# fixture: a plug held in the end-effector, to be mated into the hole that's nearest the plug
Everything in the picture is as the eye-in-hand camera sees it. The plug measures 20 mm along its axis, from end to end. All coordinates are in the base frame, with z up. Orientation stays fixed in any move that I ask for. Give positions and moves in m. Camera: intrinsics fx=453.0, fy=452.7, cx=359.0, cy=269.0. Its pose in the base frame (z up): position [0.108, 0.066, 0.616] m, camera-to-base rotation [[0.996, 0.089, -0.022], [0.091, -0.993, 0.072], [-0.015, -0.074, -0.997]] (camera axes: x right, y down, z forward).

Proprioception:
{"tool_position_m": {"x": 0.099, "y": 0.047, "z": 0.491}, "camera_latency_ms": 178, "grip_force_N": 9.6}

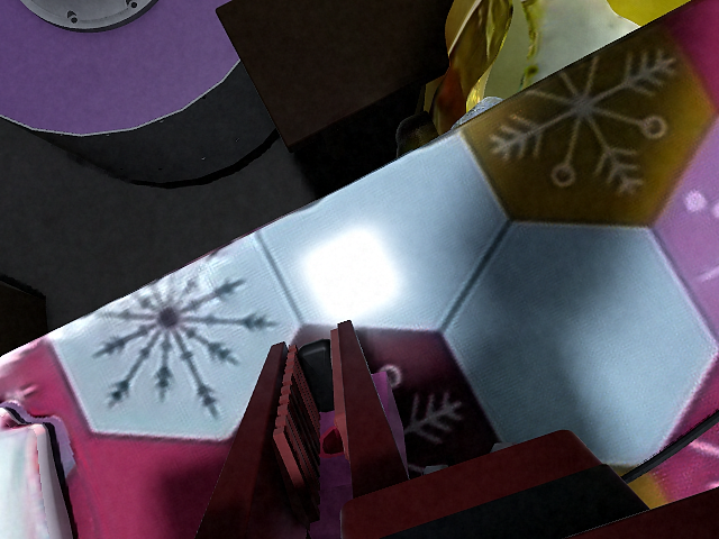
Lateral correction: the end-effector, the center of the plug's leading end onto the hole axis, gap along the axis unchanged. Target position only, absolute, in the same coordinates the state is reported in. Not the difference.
{"x": 0.098, "y": 0.048, "z": 0.487}
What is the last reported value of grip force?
9.6 N
